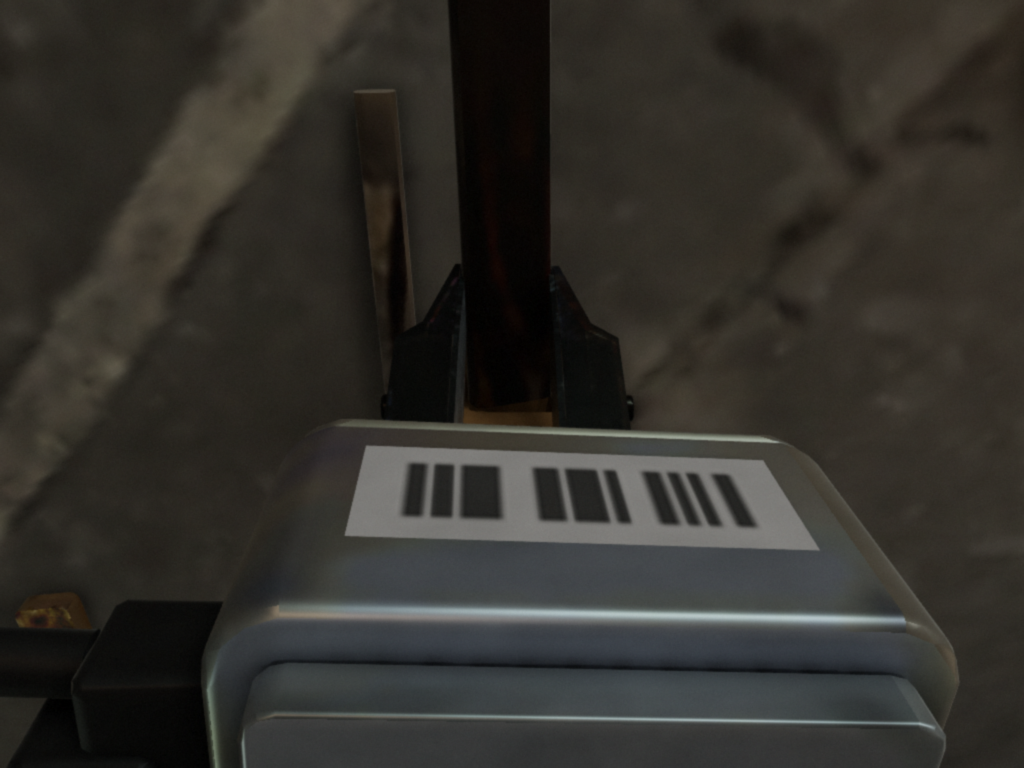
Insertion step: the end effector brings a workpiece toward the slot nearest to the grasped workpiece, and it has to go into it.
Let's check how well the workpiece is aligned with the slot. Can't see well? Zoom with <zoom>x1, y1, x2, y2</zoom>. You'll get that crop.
<zoom>300, 110, 740, 550</zoom>
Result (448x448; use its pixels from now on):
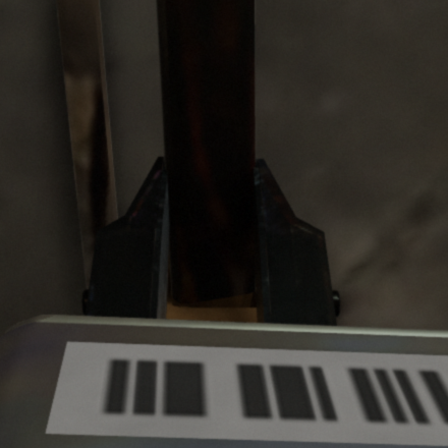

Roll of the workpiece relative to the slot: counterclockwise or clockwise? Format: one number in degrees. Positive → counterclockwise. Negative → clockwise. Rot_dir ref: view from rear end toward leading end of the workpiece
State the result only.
1.1

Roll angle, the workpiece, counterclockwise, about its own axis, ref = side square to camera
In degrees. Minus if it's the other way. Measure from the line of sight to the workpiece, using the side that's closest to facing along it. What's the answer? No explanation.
16.4

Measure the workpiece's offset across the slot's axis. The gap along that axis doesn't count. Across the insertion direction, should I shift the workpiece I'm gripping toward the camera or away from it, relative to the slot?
I should shift it away from the camera.

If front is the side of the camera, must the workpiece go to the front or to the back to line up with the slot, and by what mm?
To the back, 2.5 mm.

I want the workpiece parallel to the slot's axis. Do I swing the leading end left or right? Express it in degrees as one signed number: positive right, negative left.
-9.7

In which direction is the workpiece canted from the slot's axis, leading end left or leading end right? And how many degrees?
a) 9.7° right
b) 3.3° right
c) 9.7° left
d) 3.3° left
a

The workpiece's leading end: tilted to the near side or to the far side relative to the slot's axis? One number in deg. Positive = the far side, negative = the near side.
2.8

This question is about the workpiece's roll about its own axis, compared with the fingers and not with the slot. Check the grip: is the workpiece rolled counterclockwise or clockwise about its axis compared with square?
Counterclockwise
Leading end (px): (214, 291)
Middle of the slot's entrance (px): (219, 297)
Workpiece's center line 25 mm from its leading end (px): (211, 191)
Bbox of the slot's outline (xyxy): [173, 287, 263, 307]
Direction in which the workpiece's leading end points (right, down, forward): [0.02, 0.88, 0.47]
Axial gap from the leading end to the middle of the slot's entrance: 2.7 mm
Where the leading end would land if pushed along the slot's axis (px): (212, 301)
